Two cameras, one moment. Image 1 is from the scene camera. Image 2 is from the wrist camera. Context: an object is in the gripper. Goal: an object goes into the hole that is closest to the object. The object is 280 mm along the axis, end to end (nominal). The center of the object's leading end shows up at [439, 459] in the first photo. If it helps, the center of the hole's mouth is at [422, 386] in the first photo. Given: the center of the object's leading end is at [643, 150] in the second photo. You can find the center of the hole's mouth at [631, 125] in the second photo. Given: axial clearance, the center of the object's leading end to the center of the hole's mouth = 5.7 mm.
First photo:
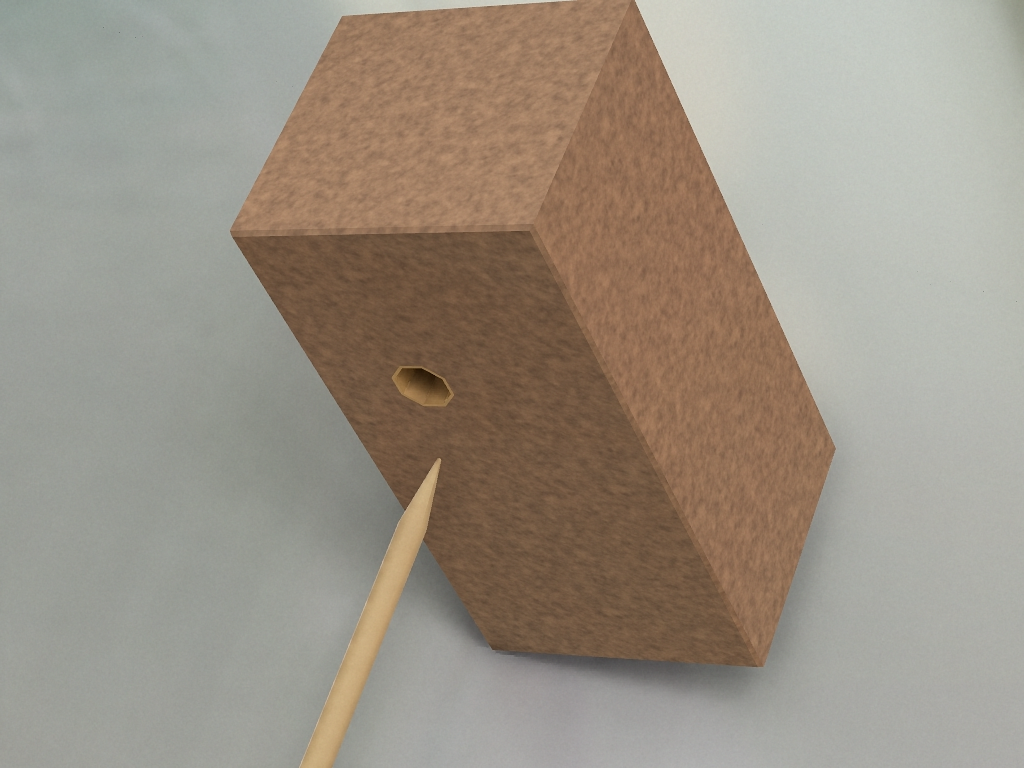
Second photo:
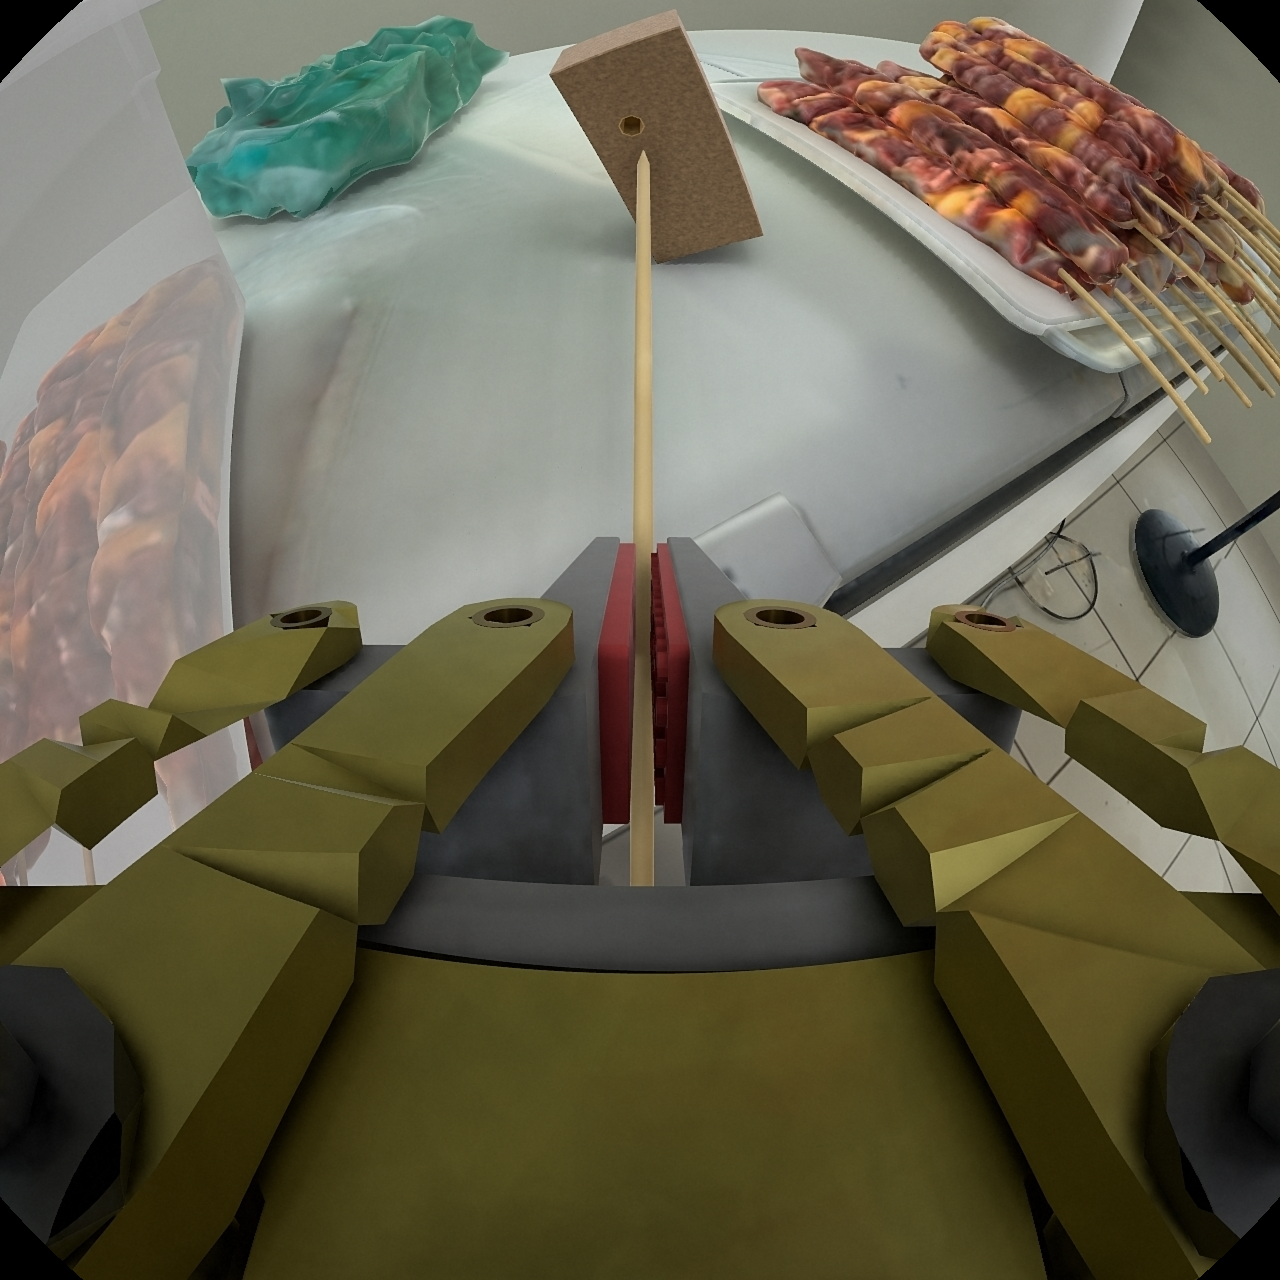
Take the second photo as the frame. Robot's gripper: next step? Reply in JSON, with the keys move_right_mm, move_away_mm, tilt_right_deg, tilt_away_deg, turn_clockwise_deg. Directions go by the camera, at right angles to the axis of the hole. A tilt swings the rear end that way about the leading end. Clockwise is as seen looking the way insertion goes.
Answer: {"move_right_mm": -4.8, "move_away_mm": -8.8, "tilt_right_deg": -1, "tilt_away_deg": -4, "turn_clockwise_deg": 0}
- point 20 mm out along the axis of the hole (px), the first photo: [375, 492]
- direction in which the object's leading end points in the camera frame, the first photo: [0.31, -0.80, 0.51]
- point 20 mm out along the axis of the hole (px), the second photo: [630, 143]
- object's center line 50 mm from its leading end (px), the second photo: [643, 216]
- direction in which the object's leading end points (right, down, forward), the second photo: [0.00, -0.97, 0.26]
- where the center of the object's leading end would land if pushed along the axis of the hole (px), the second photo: [643, 145]
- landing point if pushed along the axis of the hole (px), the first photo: [452, 429]
